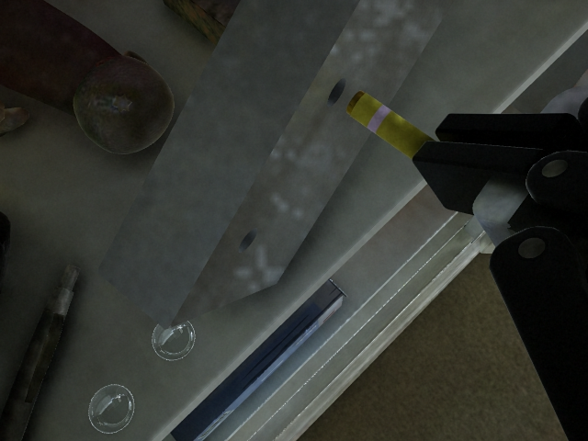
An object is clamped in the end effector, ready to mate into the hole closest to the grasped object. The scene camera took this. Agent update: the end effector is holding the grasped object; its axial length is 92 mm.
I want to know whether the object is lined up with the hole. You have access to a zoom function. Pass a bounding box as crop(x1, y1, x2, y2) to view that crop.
crop(310, 60, 440, 190)
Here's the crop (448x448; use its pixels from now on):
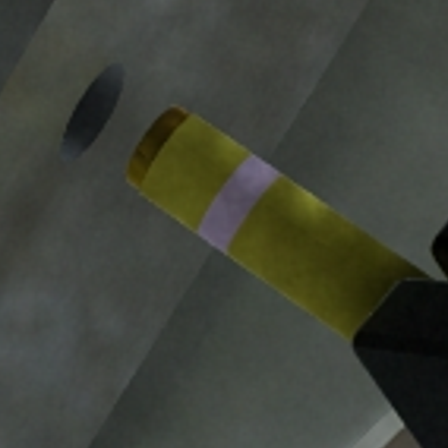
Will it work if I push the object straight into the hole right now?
No. Tilt the object's back end 4° up in the image and 4° toward the camera, pivoting on its leading end. Then slide it straight in.
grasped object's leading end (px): (148, 141)
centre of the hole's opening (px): (92, 112)
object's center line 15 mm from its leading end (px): (291, 240)
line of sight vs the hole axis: 71°
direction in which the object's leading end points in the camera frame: [-0.78, -0.60, 0.17]
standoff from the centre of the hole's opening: 6 mm
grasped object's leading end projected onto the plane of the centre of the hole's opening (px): (95, 109)
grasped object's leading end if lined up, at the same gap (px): (146, 144)
